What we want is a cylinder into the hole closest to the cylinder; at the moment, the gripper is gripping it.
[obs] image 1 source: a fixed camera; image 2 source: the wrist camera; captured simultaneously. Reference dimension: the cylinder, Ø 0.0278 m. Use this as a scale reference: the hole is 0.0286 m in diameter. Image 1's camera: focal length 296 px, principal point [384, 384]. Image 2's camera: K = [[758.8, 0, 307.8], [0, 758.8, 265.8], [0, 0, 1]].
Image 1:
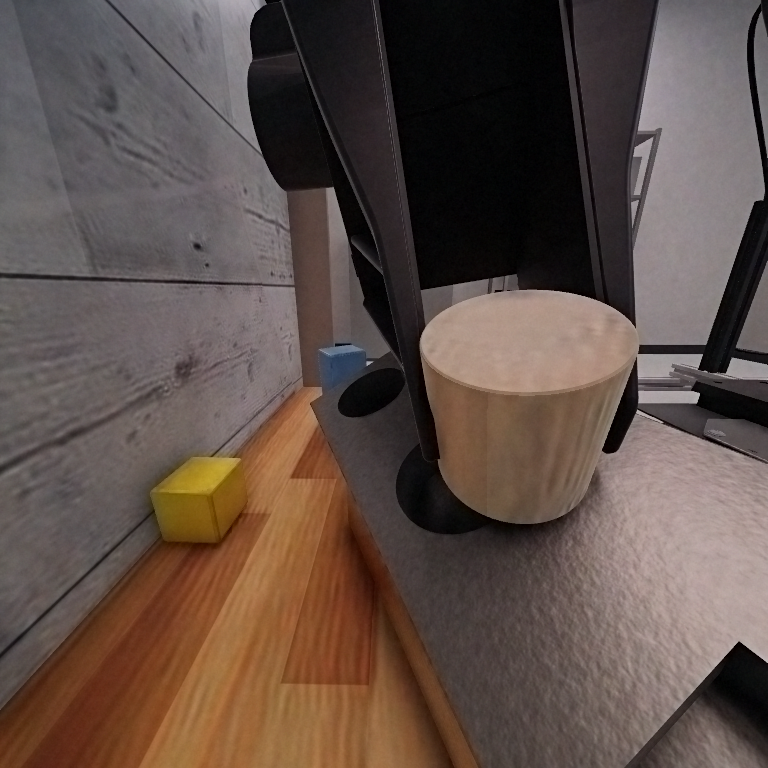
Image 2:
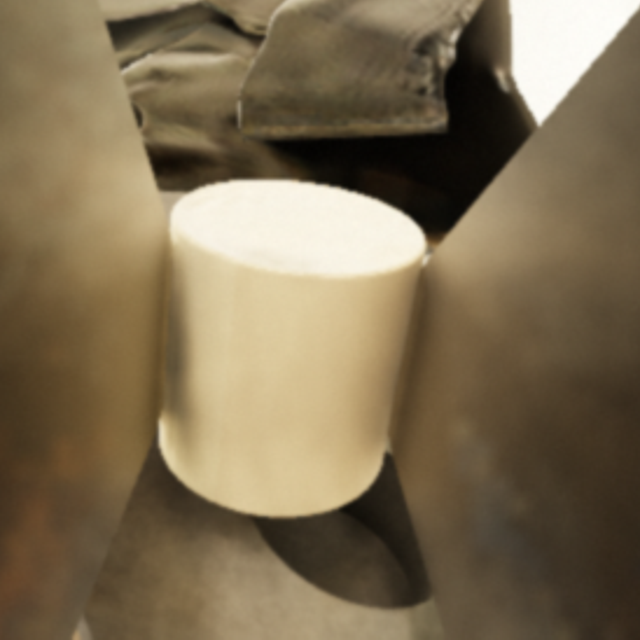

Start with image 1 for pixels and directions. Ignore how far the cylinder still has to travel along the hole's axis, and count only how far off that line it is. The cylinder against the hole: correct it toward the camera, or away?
away
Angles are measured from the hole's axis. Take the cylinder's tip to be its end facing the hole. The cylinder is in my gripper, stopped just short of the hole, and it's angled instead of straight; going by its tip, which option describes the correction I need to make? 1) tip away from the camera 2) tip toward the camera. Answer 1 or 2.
2
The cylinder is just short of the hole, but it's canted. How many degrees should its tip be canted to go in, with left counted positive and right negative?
-12°
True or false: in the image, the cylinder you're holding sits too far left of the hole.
False
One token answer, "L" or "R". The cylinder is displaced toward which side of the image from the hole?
R
